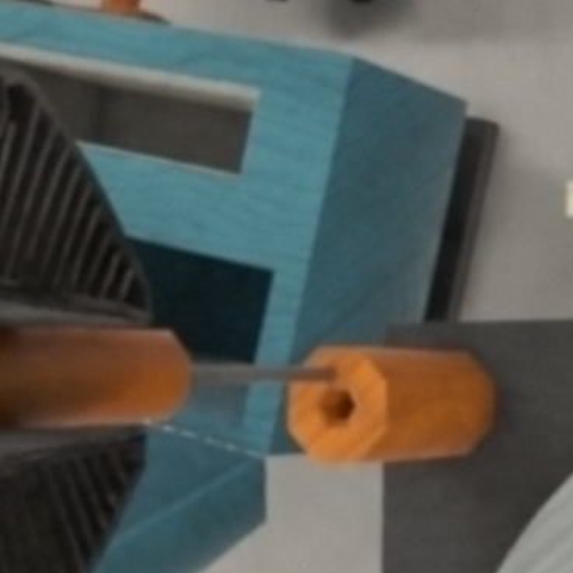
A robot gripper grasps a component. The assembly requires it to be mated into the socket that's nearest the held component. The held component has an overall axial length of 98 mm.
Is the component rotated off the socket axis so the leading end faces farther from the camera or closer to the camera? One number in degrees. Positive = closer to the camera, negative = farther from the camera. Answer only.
1

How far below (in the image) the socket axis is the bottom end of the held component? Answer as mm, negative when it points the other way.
-6.0

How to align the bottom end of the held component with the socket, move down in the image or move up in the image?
down

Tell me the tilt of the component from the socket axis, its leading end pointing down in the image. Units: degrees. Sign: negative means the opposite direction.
-1

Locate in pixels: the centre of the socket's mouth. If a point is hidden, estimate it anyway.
(336, 405)

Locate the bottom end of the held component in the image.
(334, 374)

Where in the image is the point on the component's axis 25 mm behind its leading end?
(250, 374)

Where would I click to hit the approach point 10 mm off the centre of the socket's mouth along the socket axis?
(306, 406)

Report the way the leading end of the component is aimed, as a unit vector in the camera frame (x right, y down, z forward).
[0.40, 0.08, 0.92]

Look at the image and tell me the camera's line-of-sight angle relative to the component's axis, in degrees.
35

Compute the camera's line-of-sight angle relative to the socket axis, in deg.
33

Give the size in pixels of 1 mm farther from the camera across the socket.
4.4

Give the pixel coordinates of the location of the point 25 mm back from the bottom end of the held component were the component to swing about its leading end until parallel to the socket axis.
(253, 372)

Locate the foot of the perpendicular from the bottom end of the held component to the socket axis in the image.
(333, 405)

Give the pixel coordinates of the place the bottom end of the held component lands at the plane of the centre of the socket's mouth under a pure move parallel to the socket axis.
(337, 374)
